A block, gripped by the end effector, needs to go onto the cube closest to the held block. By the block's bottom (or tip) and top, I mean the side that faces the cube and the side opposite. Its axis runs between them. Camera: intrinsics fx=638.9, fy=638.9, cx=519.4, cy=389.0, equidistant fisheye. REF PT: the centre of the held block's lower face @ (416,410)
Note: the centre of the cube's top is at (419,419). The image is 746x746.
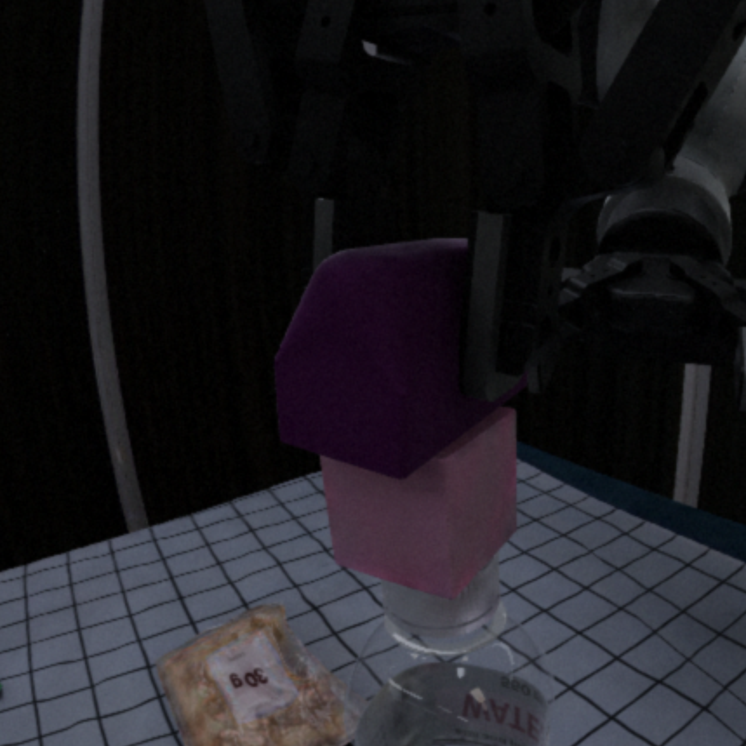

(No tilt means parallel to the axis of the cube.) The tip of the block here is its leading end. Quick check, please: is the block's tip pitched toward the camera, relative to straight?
No
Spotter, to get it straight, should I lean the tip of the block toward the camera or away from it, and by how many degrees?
Toward the camera, 4°
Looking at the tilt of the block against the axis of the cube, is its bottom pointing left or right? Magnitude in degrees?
left, 4°
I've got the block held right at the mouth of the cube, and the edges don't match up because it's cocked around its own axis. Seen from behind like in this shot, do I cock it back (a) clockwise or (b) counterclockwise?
a
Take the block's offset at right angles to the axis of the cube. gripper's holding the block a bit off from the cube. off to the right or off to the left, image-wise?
to the left
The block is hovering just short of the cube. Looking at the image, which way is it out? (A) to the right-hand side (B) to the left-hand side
B
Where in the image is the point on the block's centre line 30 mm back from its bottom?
(422,280)
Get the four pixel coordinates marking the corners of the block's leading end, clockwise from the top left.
(275,441), (425,363), (528,385), (403,483)
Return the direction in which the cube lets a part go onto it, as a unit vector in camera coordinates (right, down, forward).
[0.00, 0.96, 0.29]
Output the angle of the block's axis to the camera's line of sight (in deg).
68°
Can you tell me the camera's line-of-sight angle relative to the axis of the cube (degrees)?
70°
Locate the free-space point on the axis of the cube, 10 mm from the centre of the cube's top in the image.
(418,377)
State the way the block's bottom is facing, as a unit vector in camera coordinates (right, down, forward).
[-0.09, 0.94, 0.34]
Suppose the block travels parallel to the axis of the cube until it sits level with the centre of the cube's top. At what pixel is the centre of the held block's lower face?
(417,419)
